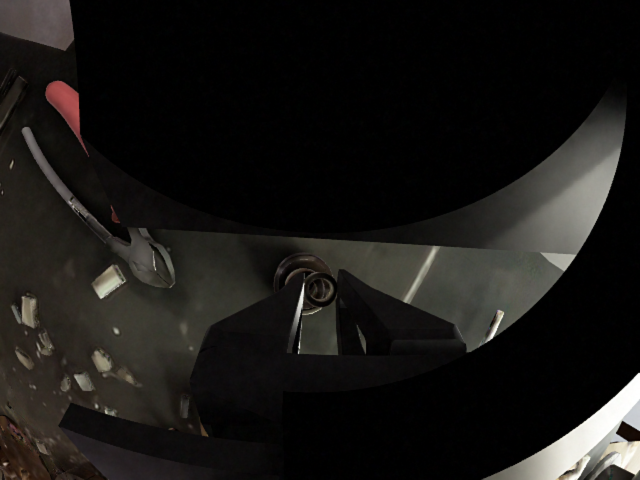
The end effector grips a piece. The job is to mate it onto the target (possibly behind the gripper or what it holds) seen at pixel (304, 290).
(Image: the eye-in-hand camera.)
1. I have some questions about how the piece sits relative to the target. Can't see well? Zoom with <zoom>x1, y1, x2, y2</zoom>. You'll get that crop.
<zoom>270, 230, 370, 330</zoom>
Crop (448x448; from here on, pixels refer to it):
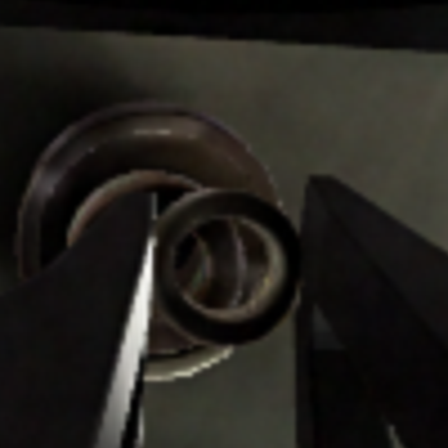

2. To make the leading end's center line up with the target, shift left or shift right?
Left

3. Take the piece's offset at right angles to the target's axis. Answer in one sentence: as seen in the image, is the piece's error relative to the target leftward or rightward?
Its error is rightward.

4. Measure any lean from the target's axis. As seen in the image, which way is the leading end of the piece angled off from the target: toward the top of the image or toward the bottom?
bottom

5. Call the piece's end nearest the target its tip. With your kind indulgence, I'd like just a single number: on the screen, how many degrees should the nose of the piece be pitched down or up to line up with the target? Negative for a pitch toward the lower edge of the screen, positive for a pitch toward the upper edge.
+10°

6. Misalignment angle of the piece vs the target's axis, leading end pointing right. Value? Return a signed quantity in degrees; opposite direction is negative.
3

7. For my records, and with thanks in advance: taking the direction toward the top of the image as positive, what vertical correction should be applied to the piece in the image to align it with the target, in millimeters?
-1.0 mm
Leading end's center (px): (221, 263)
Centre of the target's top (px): (156, 269)
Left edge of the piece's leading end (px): (143, 265)
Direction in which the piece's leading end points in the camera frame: [-0.06, 0.10, 0.99]
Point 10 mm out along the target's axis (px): (162, 291)
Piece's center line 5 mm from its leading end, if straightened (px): (226, 274)
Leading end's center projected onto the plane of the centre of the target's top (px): (218, 259)
